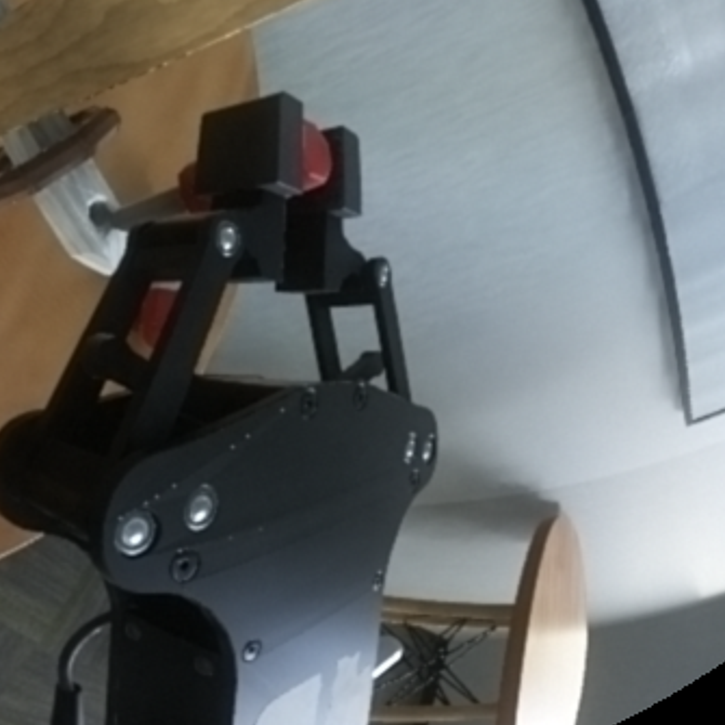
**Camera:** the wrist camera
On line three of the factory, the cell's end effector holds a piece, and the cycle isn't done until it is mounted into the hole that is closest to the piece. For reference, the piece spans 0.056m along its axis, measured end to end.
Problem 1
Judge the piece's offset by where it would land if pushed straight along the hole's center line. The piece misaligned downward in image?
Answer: Yes

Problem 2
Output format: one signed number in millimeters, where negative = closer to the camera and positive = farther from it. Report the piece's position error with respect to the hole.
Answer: -2.0

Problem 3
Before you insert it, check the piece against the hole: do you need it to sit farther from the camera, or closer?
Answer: Farther

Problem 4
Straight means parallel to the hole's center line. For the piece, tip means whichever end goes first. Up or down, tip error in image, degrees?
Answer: Down 5°

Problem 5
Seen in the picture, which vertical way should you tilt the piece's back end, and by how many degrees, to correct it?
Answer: Down, 5°

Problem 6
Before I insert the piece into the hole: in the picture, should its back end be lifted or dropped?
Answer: Dropped
